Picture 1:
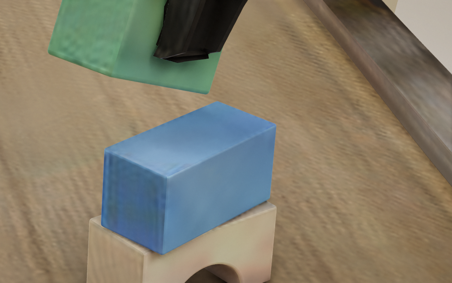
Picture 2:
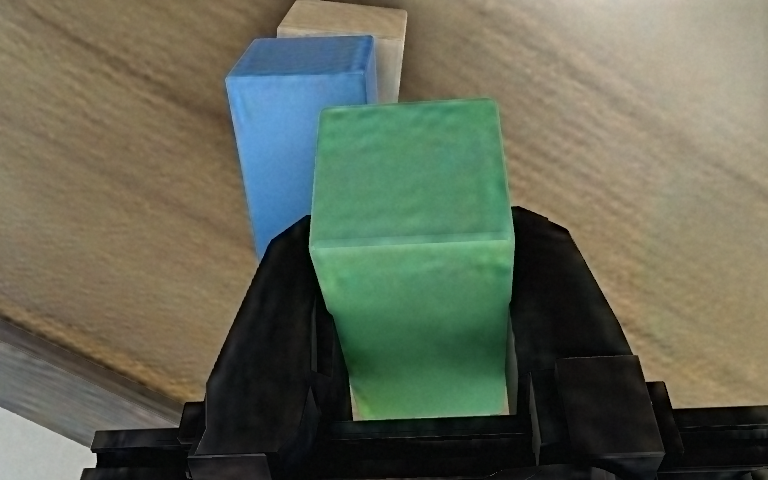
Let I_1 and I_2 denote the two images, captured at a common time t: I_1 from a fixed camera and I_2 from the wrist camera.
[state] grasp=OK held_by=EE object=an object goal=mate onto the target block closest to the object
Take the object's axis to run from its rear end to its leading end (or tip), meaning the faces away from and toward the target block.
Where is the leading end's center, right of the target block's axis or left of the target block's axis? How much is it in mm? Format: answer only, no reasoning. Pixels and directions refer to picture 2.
Right, 21.7 mm
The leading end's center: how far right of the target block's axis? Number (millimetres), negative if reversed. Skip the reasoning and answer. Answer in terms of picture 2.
21.7
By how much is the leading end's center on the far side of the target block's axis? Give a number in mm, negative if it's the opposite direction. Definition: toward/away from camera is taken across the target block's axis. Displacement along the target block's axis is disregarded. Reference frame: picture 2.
-11.4
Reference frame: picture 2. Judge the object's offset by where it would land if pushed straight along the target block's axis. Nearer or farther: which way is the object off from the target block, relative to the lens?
Nearer
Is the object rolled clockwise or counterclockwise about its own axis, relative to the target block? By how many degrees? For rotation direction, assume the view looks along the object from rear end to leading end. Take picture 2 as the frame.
Counterclockwise, 1°
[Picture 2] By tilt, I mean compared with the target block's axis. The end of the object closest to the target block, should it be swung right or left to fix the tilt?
It should be swung right.
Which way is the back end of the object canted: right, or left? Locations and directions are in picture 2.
It's canted right.
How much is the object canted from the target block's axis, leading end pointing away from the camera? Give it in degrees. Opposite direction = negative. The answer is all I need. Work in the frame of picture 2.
-22
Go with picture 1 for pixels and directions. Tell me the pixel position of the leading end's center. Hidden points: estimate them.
[129, 75]
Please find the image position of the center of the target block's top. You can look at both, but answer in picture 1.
[192, 135]
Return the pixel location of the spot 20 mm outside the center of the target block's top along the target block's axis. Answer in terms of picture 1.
[196, 80]
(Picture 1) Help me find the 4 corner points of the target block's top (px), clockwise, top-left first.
[101, 148], [214, 98], [279, 124], [167, 177]
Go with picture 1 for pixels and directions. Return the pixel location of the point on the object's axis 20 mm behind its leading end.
[146, 17]
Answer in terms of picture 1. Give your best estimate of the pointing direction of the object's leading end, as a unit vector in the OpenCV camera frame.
[-0.29, 0.95, 0.10]
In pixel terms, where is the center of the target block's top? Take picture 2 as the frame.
[310, 204]
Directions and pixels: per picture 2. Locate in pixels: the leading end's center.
[417, 210]
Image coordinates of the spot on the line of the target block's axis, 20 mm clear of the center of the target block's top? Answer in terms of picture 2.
[296, 252]
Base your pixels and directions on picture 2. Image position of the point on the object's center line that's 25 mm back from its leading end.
[421, 323]
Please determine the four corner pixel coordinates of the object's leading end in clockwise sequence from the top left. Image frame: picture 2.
[317, 104], [497, 90], [492, 290], [360, 297]
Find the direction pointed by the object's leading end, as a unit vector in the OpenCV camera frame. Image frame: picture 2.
[0.00, -0.79, 0.61]
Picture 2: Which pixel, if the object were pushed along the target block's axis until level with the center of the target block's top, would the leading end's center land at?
[419, 175]
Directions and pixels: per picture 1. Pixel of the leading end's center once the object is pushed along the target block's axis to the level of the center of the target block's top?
[127, 118]
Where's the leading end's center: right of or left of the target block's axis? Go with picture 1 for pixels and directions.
Left
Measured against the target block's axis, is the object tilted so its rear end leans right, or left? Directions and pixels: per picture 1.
Right
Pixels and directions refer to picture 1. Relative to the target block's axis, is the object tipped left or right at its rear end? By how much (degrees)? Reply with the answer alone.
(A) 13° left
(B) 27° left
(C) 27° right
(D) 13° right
D
